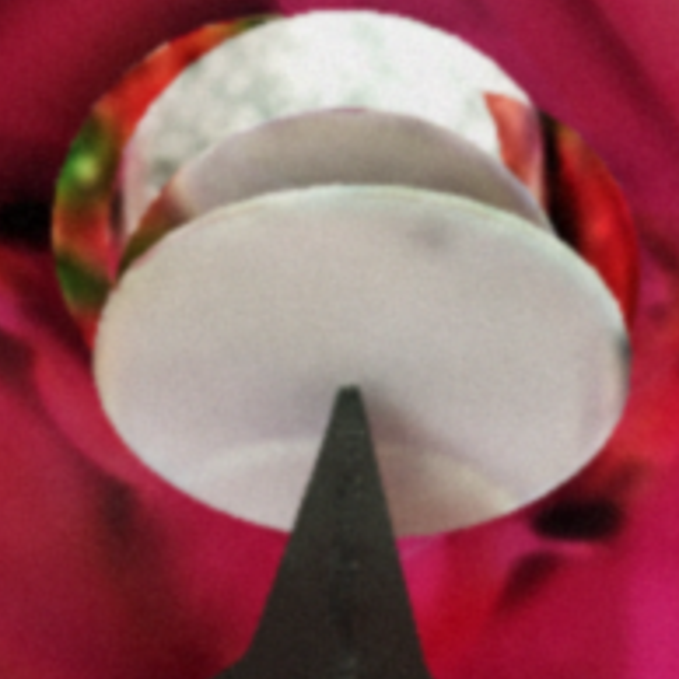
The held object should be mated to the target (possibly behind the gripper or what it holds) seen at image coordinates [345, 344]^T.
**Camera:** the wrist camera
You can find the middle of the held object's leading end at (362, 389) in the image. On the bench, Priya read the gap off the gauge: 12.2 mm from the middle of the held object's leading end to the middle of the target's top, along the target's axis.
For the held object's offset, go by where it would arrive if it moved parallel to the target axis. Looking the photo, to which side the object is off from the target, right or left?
Right

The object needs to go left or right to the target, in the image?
Left

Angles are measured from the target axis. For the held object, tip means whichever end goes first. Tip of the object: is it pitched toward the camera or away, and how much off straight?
Toward, 21°

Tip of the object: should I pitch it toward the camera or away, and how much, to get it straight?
Away, 21°

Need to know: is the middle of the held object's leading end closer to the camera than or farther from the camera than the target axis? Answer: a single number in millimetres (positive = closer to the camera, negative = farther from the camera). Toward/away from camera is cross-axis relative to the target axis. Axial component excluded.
0.6

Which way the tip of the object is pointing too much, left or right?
It points too much to the right.

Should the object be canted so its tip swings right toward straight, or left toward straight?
Left

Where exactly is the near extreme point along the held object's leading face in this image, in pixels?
(290, 186)

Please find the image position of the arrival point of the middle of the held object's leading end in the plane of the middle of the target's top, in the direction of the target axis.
(349, 338)
